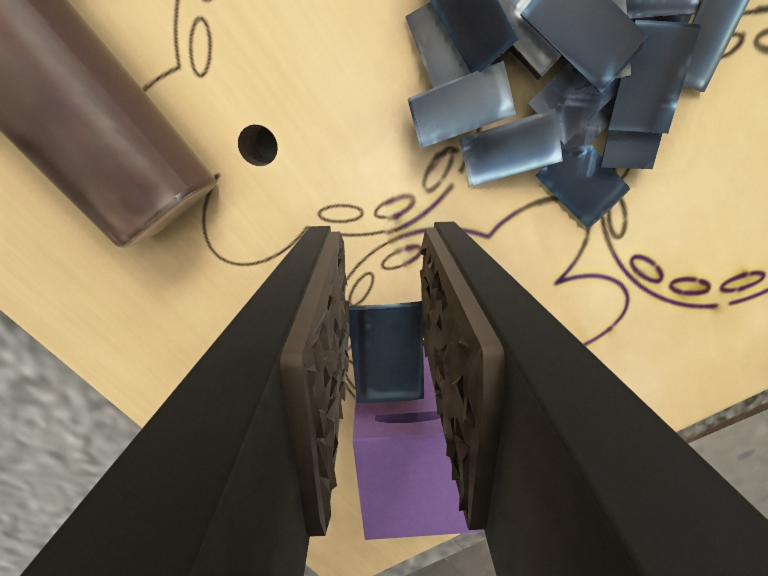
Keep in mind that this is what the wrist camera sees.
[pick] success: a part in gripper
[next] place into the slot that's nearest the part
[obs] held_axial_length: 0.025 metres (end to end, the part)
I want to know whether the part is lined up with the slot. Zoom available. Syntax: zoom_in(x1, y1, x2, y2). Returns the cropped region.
zoom_in(300, 250, 510, 460)
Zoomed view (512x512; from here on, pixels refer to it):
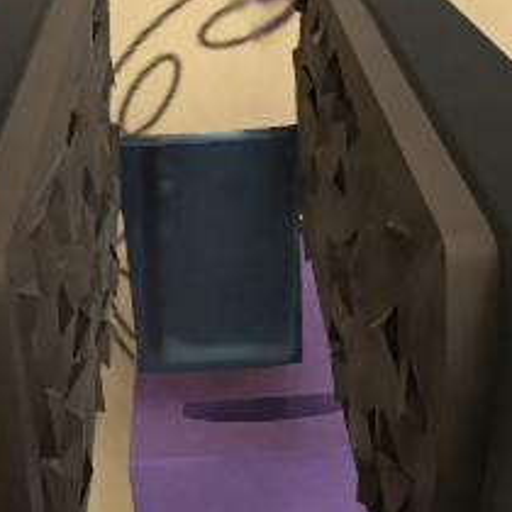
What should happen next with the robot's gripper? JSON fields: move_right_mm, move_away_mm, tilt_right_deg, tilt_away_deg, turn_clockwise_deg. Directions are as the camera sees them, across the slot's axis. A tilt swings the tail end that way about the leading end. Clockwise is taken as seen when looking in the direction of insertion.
{"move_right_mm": 4.6, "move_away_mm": 3.7, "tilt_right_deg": 0, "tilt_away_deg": 1, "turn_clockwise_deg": 0}
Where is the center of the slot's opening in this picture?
x=270, y=409
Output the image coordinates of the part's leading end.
x=221, y=366
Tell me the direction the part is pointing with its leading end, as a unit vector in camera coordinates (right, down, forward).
[0.06, 0.92, 0.40]
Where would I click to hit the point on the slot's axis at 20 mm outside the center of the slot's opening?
x=262, y=240
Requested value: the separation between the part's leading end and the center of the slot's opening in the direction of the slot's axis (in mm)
8.6 mm
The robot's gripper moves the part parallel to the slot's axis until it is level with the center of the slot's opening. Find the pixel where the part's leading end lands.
x=226, y=437
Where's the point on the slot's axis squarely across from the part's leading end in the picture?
x=267, y=340
